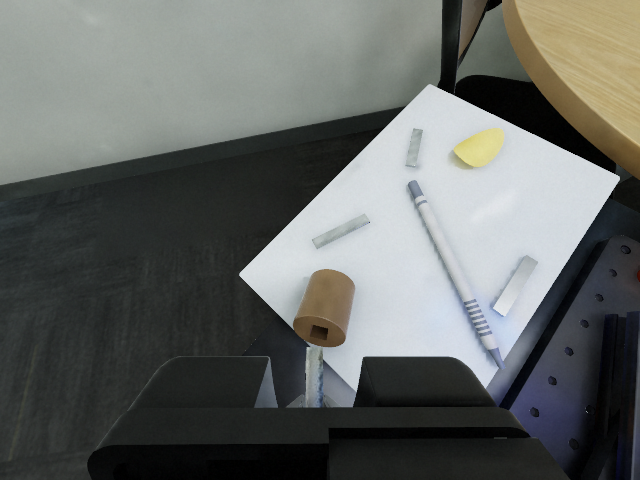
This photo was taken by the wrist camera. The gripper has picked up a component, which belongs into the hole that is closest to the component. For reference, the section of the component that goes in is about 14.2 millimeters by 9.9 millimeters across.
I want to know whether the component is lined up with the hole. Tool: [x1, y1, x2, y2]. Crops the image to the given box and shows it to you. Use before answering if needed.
[260, 290, 380, 410]
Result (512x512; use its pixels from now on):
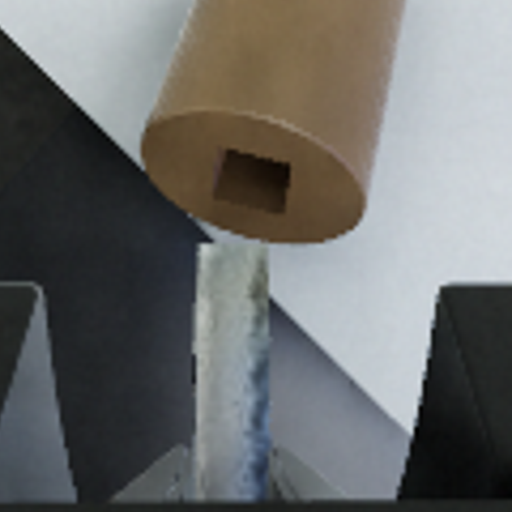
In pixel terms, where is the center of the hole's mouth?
(250, 181)
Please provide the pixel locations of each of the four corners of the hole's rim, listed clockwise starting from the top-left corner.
(215, 144), (291, 164), (283, 217), (212, 197)
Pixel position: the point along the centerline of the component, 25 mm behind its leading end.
(229, 453)
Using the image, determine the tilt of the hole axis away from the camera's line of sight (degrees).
61°
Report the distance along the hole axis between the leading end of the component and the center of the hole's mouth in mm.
15 mm
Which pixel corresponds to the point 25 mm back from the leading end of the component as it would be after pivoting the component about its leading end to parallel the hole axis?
(180, 442)
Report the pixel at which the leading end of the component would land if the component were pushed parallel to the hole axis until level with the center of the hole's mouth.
(255, 174)
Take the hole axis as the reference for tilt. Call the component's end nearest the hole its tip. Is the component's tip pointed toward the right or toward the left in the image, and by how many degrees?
Toward the left, 15°
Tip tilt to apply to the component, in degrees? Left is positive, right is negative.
-15°
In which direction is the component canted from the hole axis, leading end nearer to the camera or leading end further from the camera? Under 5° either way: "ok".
ok
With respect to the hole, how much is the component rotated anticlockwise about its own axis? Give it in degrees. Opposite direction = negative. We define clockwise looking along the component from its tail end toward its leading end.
0
